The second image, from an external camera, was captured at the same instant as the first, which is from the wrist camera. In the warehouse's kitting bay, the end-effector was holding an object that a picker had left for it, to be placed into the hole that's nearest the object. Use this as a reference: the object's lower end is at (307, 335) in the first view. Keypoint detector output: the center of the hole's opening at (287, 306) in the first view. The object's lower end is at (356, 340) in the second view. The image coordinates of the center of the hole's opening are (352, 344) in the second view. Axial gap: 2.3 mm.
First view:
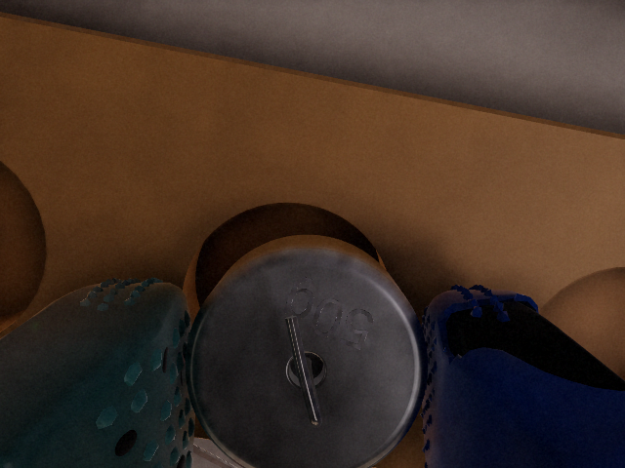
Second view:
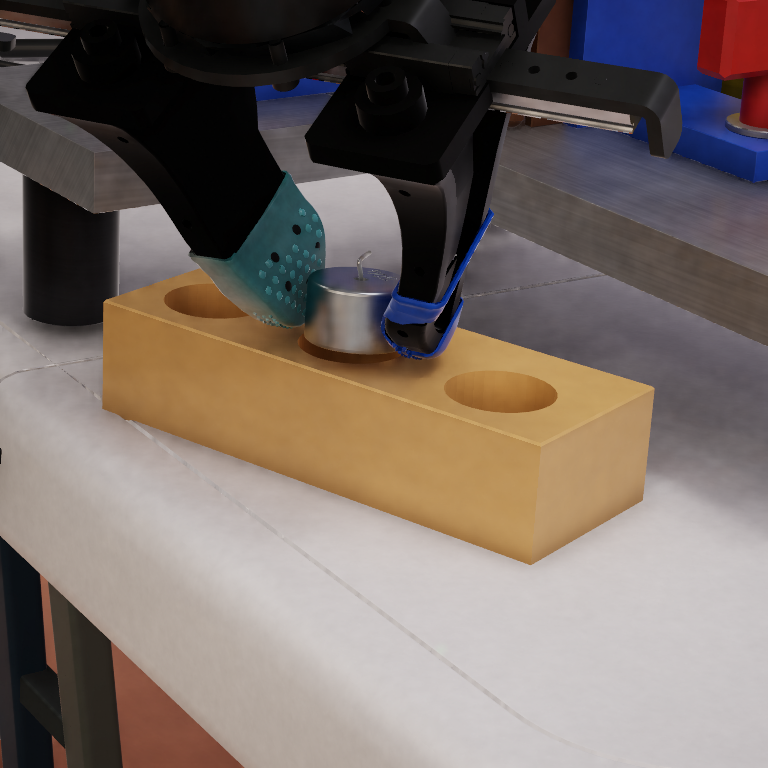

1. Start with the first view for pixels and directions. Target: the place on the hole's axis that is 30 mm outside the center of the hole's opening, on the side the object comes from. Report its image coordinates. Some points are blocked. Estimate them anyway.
(281, 408)
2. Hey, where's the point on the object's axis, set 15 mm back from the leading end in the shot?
(306, 371)
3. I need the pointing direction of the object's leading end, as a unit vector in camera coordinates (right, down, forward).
[0.00, -0.10, 1.00]
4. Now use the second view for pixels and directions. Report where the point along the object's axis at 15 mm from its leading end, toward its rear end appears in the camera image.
(361, 278)
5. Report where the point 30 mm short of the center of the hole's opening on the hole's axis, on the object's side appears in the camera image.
(358, 222)
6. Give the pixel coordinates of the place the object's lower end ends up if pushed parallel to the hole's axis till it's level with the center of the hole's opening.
(355, 349)
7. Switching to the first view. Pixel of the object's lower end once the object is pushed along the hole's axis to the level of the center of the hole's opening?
(306, 329)
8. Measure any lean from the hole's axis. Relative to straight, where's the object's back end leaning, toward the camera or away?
It's leaning toward the camera.
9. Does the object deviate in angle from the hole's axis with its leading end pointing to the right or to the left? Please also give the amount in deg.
1 deg right
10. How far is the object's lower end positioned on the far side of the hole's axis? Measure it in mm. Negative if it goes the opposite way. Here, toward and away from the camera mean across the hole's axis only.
2.9
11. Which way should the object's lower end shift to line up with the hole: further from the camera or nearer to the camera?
nearer
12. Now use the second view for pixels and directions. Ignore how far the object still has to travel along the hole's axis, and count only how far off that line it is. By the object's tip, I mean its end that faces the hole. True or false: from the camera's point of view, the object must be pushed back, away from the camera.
True
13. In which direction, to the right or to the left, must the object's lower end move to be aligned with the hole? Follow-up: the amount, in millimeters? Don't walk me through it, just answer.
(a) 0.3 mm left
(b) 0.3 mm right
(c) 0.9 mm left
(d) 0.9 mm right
c
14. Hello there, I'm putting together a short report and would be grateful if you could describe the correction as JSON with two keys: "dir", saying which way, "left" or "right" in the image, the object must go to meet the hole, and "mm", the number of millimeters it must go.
{"dir": "left", "mm": 0.9}
